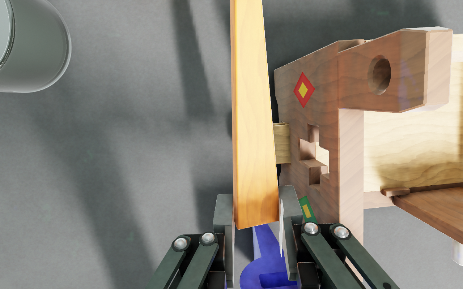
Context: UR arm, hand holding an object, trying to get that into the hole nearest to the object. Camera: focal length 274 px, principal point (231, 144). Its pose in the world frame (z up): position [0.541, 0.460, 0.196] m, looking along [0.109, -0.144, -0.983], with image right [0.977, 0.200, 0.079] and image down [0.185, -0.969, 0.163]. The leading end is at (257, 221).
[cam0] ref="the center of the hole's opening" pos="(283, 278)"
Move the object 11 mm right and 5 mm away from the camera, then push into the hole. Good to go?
Not yet. Tilt the object's tail end 12° away from the camera, pivoting on its leading end. Turn it 8° clockwise, as seen from its tail end. Then make that move, and slide it straight in.

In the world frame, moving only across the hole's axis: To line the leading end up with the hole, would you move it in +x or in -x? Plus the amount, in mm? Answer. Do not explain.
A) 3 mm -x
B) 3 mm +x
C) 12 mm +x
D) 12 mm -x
C

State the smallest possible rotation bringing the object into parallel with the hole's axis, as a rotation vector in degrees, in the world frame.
[-11, -3, -2]

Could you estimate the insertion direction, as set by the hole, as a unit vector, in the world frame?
[0.26, -0.97, 0.00]

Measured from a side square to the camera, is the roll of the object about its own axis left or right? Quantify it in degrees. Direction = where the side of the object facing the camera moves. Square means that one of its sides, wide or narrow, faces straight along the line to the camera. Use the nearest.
right, 16°

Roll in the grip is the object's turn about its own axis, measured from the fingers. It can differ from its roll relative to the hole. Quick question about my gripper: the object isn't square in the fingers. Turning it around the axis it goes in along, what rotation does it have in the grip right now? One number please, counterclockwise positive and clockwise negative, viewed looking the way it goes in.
15°

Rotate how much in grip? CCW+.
-15°

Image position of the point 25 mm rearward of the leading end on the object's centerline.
(254, 173)

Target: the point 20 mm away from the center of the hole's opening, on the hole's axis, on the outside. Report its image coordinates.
(282, 241)

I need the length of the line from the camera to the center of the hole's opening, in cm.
15.4 cm

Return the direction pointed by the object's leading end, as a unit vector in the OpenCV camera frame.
[0.08, 0.93, 0.37]

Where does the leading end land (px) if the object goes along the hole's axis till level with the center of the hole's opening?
(260, 284)

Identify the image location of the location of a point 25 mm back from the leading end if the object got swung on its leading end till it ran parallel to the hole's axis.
(254, 169)
